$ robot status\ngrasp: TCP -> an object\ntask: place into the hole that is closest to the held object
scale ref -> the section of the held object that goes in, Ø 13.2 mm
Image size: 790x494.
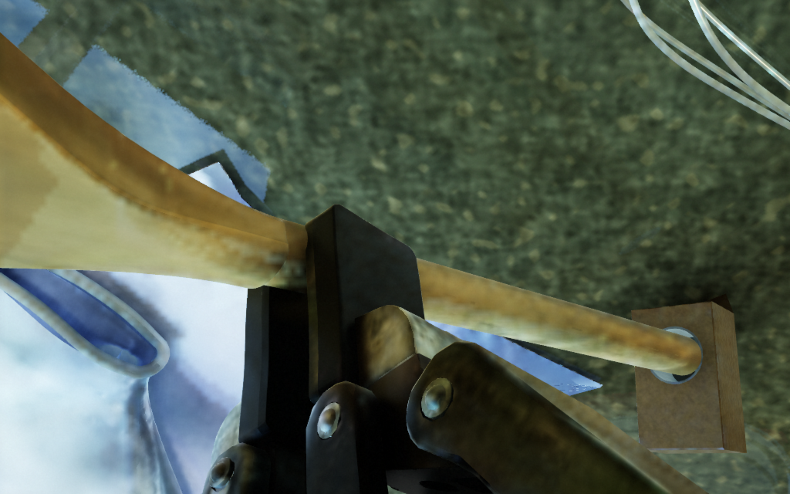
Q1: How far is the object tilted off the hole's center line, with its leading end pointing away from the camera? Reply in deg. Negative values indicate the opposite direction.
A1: -1
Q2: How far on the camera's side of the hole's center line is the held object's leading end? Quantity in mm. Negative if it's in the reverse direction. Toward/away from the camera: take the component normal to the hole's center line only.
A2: 8
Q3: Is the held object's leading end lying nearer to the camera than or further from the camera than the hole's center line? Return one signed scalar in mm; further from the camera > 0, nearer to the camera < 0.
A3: -8
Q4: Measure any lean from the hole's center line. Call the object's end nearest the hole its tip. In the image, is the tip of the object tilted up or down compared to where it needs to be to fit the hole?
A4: up
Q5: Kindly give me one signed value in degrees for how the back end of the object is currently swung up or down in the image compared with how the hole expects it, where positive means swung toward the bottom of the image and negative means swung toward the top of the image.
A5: +2°
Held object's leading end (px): (683, 356)
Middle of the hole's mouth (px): (674, 355)
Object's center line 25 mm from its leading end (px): (652, 347)
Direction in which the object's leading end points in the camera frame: [0.64, 0.21, 0.74]
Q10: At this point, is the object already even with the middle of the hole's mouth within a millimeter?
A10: No
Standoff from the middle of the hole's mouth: 11 mm
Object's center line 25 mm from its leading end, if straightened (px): (655, 345)
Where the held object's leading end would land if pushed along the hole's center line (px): (695, 360)
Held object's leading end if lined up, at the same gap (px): (662, 350)
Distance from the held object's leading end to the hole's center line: 8 mm
